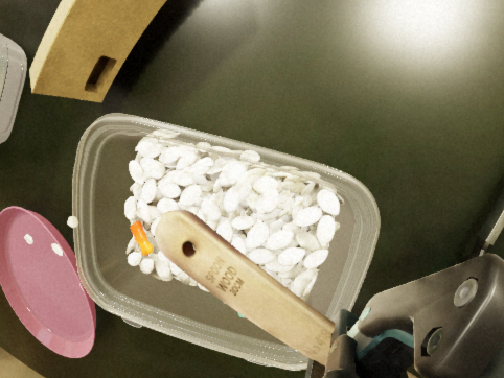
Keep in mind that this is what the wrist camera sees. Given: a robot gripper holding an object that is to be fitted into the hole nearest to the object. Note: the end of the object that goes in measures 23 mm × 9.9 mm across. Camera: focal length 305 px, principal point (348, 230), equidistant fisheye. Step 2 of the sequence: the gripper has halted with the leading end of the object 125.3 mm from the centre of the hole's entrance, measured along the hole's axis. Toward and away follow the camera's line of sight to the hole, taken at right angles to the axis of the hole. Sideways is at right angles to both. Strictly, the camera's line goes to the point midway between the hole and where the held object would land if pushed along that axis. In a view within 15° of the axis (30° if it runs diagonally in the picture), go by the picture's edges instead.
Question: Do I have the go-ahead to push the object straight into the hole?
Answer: Not yet. Tilt the object's tail end 15° left, pivoting on its leading end. Roll it 9° counterclockwise, as seen from its tail end. Move the object 6.4 mm right and 1.8 mm farther from the camera. Then slide it straight in.
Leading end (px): (162, 220)
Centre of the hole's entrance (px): (99, 74)
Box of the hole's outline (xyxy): [82, 54, 117, 93]
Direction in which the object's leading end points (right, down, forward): [-0.81, -0.58, -0.06]
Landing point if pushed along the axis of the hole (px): (90, 77)
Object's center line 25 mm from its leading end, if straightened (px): (190, 263)
